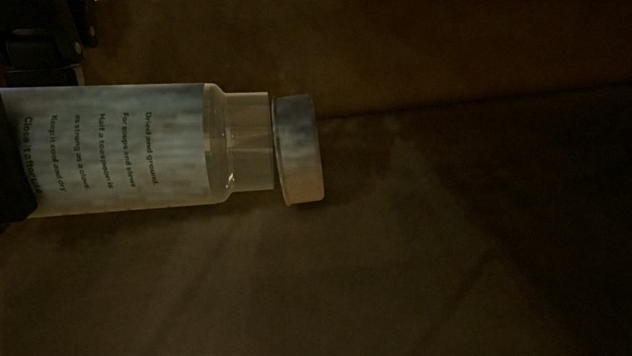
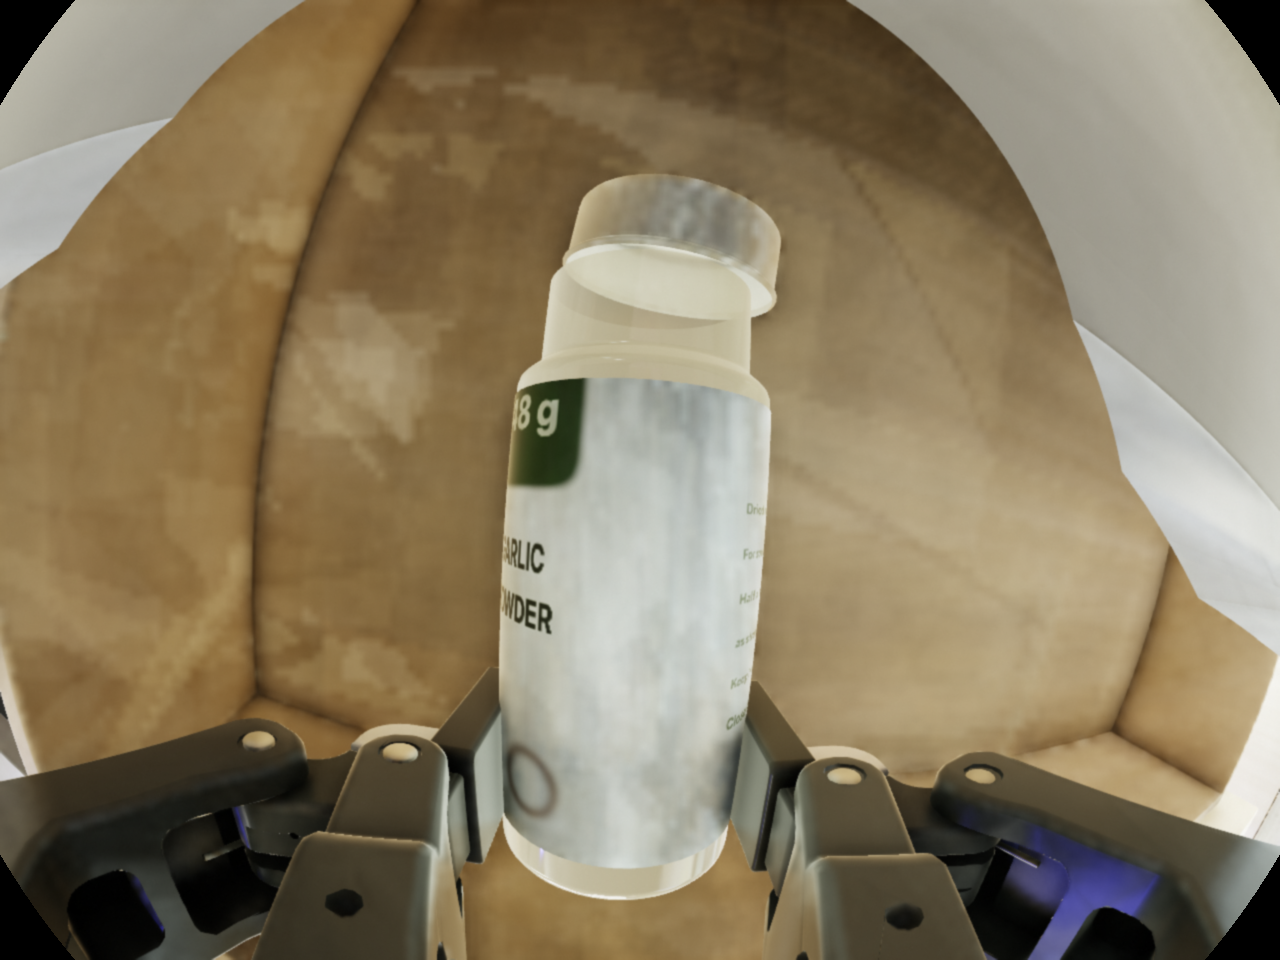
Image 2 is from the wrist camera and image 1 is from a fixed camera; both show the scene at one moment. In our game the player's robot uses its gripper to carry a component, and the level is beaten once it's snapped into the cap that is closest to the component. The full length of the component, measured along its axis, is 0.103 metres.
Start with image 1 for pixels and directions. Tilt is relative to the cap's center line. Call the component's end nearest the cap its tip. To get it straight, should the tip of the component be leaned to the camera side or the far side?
Lean it 8° to the camera side.

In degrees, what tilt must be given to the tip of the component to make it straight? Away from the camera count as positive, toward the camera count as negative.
-8°

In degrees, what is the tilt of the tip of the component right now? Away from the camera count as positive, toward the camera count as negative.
+8°

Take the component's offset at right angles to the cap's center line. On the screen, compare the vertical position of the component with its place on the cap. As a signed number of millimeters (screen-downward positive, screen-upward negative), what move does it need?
+4.4 mm

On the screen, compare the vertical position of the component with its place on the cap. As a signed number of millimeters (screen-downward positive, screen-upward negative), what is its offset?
-4.4 mm

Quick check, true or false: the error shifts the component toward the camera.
False

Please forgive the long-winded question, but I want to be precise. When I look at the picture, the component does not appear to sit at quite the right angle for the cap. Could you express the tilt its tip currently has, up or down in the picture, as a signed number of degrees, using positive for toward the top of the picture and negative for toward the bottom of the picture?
-4°
